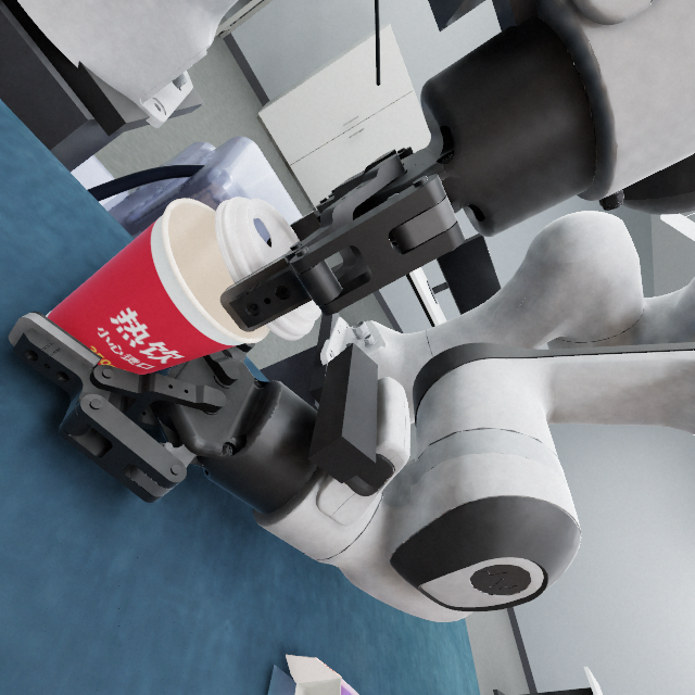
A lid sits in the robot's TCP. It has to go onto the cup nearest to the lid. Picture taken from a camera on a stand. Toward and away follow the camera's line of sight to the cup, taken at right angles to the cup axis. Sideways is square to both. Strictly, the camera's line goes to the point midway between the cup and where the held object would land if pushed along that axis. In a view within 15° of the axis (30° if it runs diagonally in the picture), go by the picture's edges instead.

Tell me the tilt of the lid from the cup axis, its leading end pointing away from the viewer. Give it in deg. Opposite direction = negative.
-1
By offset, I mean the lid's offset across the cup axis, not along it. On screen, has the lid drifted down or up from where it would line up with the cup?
Down
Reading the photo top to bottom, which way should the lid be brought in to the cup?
Toward the top
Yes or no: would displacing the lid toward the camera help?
Yes
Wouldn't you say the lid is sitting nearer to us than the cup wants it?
No
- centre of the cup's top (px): [227, 270]
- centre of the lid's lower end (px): [267, 271]
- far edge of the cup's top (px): [255, 257]
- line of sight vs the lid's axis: 67°
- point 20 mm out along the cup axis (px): [258, 253]
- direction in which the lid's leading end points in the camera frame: [-0.88, 0.37, 0.29]
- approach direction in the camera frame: [-0.88, 0.37, 0.30]
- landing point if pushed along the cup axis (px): [251, 279]
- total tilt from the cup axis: 1°
